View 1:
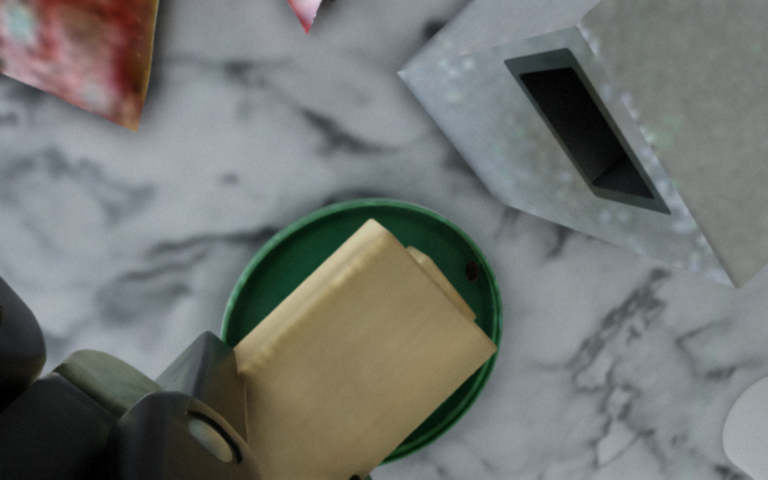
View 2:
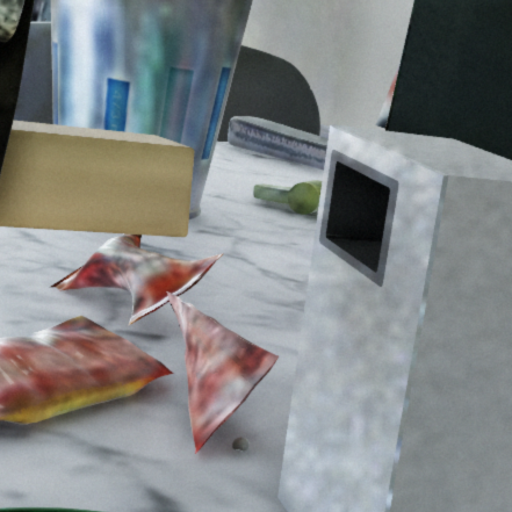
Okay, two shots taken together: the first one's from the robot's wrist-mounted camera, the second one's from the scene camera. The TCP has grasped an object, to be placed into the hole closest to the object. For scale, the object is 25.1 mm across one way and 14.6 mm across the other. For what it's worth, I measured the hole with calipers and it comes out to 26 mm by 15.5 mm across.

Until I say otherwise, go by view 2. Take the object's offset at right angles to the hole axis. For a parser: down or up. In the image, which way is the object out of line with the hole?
up

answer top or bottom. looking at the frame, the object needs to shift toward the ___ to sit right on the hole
bottom
